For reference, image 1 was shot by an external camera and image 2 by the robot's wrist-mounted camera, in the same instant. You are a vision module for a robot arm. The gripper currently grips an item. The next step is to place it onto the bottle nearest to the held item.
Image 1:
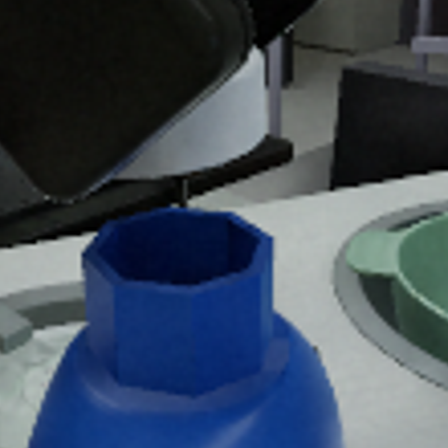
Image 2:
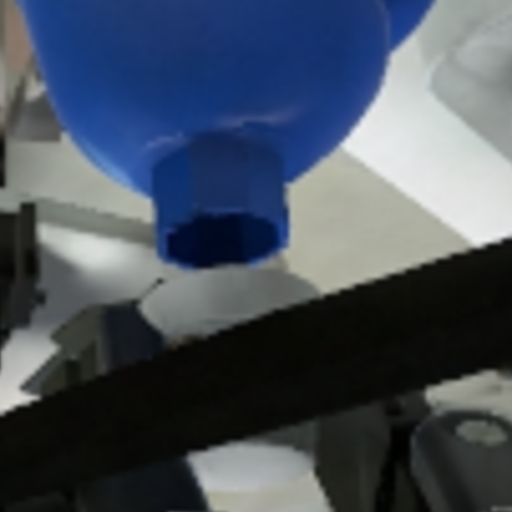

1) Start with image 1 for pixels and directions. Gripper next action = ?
Move the item 3.7 mm right and 1.2 mm closer to the camera. Then push it straight on.
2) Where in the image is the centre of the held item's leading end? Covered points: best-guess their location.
(137, 132)
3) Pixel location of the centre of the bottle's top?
(178, 245)
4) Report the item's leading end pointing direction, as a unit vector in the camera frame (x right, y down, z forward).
[0.04, 0.93, 0.36]
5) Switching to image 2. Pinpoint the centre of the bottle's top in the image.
(222, 241)
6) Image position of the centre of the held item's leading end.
(230, 305)
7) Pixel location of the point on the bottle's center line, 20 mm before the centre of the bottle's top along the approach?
(234, 370)
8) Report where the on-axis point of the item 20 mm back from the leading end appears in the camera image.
(241, 444)
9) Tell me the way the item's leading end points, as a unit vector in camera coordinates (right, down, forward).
[0.00, -0.91, 0.41]
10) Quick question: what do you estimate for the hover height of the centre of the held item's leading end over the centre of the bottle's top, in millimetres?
12.1 mm
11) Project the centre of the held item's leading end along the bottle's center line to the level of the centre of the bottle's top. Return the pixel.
(222, 228)
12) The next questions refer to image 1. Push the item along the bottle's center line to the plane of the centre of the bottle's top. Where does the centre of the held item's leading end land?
(143, 241)
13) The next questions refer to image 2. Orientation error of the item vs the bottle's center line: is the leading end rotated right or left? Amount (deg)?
right, 1°
